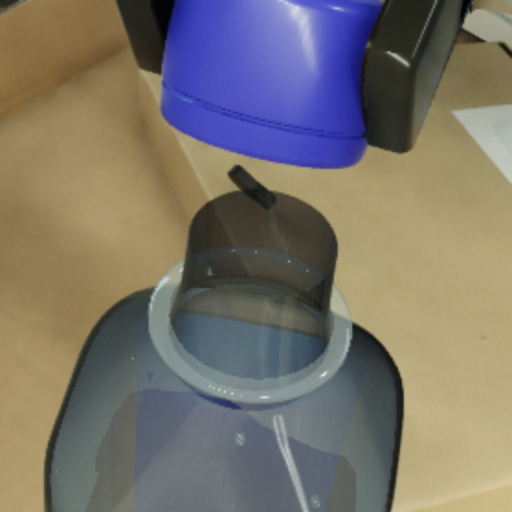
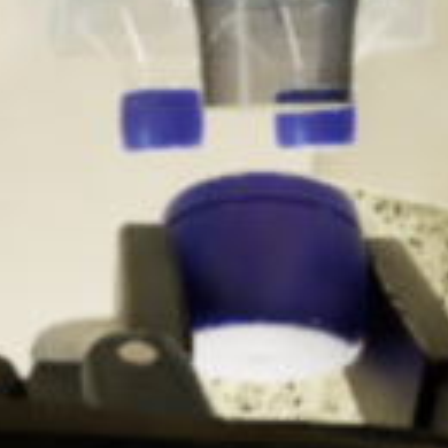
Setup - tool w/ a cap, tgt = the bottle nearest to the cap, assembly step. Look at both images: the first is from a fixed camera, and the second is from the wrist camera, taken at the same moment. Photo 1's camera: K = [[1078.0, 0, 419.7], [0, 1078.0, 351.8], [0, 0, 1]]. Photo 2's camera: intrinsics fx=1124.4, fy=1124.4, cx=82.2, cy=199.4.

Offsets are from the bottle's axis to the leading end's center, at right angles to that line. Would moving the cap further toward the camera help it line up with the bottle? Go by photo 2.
No
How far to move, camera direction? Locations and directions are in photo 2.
4 mm away from the camera.
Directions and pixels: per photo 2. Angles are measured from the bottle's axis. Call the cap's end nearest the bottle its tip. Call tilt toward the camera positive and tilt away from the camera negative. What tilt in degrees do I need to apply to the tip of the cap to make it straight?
+28°
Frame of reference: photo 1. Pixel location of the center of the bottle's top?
[264, 240]
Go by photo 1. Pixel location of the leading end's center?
[262, 137]
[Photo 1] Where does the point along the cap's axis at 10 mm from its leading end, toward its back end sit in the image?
[277, 67]
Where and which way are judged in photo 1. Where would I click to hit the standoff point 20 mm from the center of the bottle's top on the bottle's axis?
[280, 138]
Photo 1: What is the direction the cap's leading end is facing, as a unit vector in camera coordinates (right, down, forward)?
[-0.25, 0.90, 0.35]
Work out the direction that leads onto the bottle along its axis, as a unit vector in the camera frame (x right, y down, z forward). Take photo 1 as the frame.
[-0.22, 0.62, 0.75]
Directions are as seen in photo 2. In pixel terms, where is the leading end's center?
[258, 215]
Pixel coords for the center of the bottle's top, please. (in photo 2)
[276, 109]
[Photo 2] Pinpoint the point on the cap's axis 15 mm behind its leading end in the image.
[260, 309]
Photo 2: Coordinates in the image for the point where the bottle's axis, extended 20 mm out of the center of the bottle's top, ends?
[279, 240]
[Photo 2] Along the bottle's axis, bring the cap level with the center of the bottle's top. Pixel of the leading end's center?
[256, 108]
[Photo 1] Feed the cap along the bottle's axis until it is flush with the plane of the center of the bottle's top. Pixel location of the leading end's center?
[251, 218]
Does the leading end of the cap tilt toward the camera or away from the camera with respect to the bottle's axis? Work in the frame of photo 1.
Toward
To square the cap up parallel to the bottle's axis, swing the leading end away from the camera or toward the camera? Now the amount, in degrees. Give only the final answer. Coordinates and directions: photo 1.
28° away
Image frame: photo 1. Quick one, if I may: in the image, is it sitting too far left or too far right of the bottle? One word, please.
left
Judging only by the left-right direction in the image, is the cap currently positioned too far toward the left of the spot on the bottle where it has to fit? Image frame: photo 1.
Yes
